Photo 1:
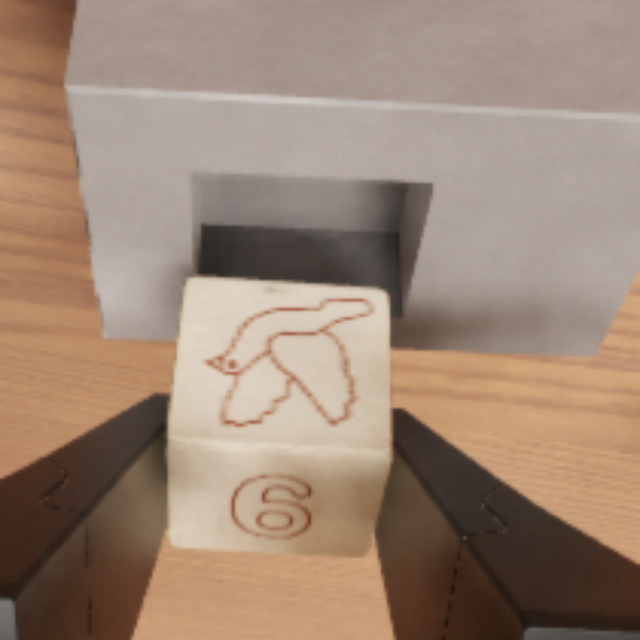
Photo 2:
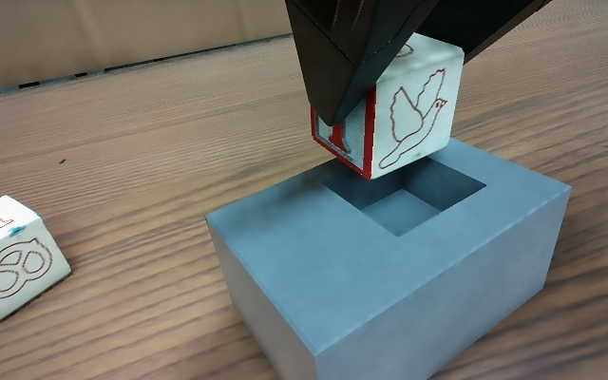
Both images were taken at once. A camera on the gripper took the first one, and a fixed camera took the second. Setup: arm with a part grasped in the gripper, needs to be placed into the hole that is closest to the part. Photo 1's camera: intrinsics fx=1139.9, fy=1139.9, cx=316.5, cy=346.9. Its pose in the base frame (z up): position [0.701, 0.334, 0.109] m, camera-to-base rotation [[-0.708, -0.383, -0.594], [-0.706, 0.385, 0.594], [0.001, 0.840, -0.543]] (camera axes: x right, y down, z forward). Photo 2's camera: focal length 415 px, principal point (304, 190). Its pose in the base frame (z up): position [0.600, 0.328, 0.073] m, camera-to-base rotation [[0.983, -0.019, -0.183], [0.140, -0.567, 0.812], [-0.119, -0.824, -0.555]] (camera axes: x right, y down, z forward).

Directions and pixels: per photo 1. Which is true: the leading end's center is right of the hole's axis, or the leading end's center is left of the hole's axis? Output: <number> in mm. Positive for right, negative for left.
-3.5

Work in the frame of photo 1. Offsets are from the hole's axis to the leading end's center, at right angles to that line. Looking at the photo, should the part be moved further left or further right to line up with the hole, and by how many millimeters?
Further right, 3.5 mm

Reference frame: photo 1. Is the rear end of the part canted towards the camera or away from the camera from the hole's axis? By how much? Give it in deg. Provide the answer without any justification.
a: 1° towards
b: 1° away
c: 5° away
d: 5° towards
d

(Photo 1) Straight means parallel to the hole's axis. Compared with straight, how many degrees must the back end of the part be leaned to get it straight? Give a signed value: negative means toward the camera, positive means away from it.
+5°

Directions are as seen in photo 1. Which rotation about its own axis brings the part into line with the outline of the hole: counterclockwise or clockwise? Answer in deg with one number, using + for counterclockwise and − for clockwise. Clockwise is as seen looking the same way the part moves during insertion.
0

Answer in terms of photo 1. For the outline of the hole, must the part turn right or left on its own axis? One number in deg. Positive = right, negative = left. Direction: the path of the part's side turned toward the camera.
0

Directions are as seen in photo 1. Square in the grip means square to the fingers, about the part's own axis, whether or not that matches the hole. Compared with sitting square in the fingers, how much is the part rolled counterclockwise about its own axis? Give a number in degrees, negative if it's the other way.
-1

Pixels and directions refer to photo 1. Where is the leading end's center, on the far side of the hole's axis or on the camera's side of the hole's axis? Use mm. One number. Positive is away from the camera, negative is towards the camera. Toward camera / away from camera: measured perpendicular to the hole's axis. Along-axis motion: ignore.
13.2
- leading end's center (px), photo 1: (281, 340)
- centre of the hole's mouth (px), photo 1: (305, 251)
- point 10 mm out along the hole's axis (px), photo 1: (305, 305)
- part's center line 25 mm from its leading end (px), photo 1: (275, 477)
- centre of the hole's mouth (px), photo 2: (400, 184)
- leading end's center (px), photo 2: (377, 143)
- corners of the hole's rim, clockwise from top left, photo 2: (321, 182), (402, 145), (488, 185), (397, 237)
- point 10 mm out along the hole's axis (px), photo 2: (401, 154)
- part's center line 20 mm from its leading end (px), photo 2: (381, 82)
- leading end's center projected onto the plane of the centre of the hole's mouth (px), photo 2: (377, 163)
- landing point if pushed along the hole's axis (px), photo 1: (282, 301)

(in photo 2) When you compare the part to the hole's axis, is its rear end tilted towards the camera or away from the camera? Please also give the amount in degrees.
towards, 3°

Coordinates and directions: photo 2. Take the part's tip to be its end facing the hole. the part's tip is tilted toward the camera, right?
no

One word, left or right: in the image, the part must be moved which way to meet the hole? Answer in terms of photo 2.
right

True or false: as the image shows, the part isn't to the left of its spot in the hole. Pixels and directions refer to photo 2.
False
